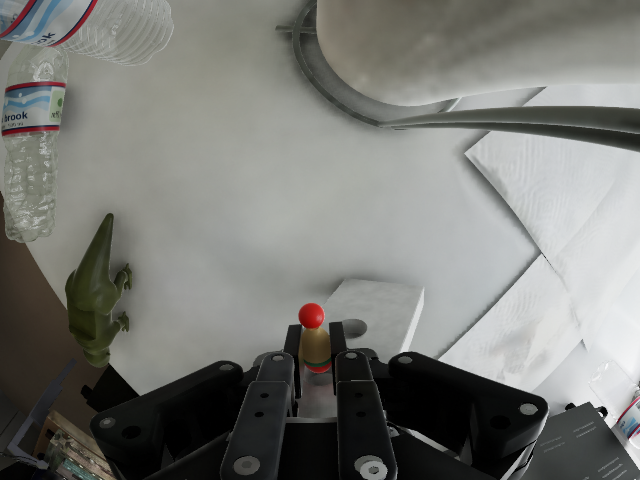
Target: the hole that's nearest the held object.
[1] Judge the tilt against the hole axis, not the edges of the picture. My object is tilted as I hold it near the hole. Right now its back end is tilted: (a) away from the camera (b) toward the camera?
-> b
